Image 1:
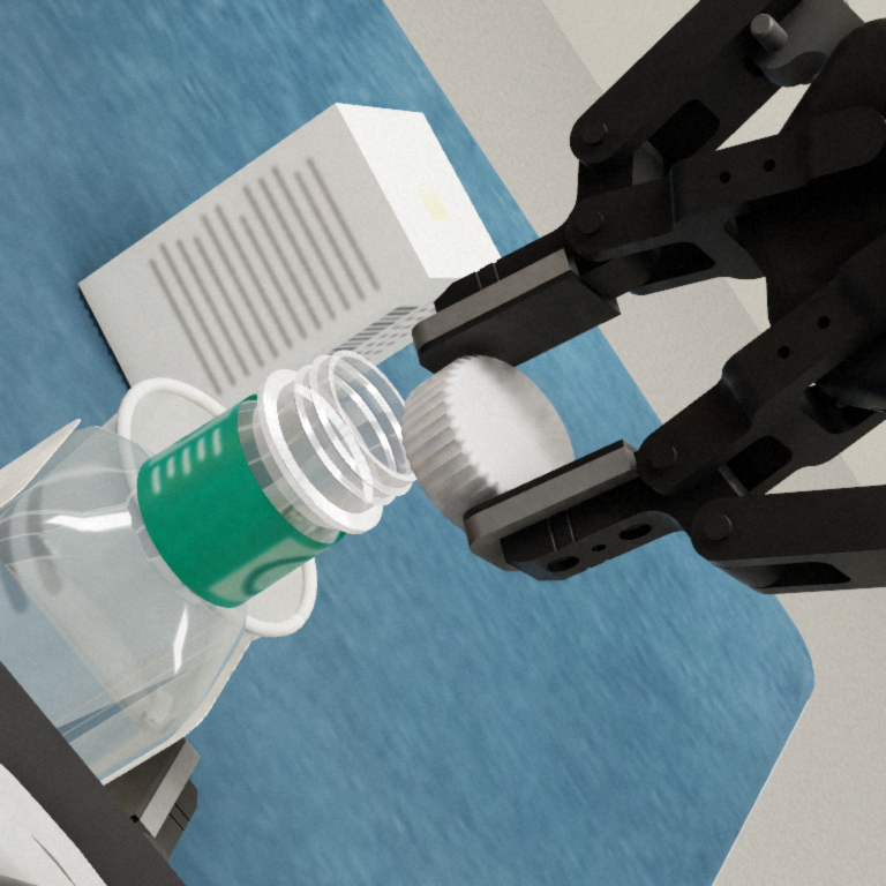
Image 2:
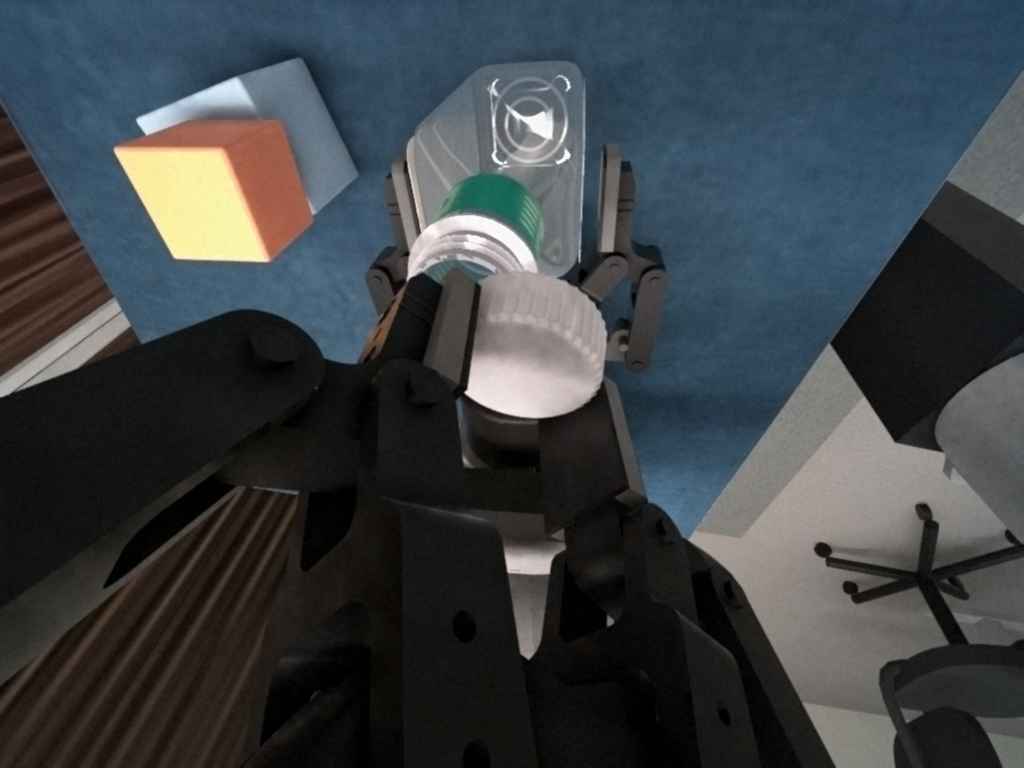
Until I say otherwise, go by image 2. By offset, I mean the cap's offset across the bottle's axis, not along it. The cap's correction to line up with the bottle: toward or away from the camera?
Away

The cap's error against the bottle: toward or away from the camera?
Toward

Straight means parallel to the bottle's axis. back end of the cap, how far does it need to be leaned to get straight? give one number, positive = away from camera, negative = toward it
-11°

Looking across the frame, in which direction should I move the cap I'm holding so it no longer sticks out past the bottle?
To the left.
